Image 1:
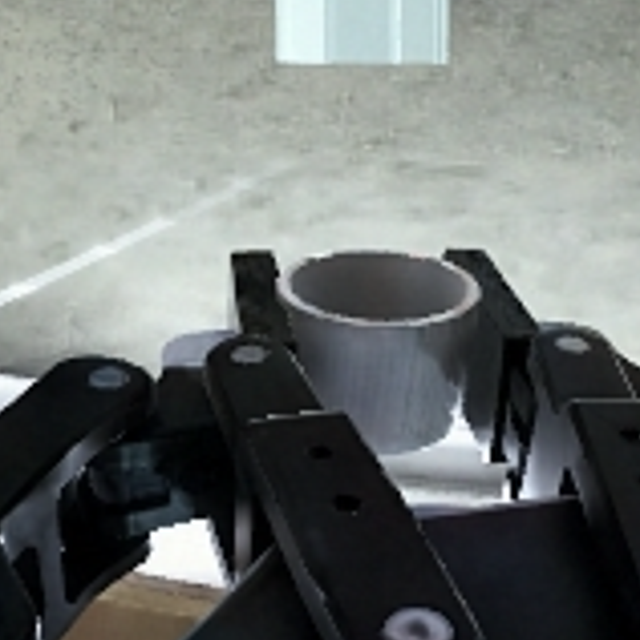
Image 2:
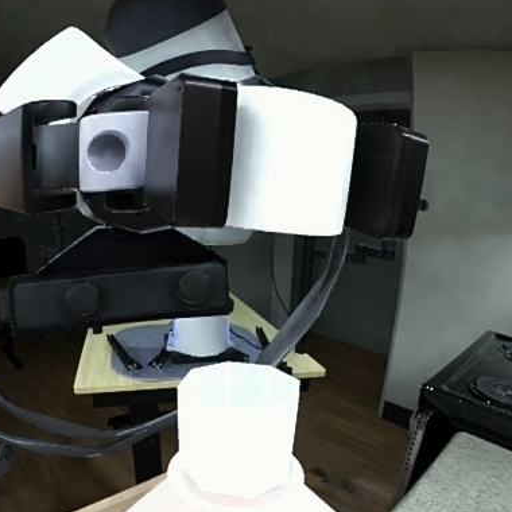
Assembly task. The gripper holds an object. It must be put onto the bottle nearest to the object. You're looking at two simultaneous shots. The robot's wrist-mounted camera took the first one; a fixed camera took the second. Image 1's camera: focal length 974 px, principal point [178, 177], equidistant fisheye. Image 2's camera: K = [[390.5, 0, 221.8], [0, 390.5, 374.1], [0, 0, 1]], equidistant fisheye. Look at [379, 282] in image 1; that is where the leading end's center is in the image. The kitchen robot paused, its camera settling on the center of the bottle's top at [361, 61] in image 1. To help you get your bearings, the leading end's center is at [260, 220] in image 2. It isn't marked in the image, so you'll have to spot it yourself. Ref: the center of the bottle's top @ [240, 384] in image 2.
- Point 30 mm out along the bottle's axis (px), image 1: [358, 255]
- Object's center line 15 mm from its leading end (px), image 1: [372, 367]
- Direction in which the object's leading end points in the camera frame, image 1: [-0.01, -0.96, -0.29]
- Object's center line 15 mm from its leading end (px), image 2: [267, 145]
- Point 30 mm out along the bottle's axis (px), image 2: [247, 241]
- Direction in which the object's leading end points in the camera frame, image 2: [-0.08, 0.86, 0.51]
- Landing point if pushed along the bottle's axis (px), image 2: [251, 380]
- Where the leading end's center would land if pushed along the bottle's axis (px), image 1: [383, 62]

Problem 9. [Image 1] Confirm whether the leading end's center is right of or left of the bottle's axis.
Right

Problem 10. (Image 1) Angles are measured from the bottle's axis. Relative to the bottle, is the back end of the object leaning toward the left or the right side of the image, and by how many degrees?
Toward the left side, 2 degrees

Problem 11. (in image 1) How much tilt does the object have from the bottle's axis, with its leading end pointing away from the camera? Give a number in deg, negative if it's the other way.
-9

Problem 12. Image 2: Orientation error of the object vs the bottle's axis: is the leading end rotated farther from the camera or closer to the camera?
Farther
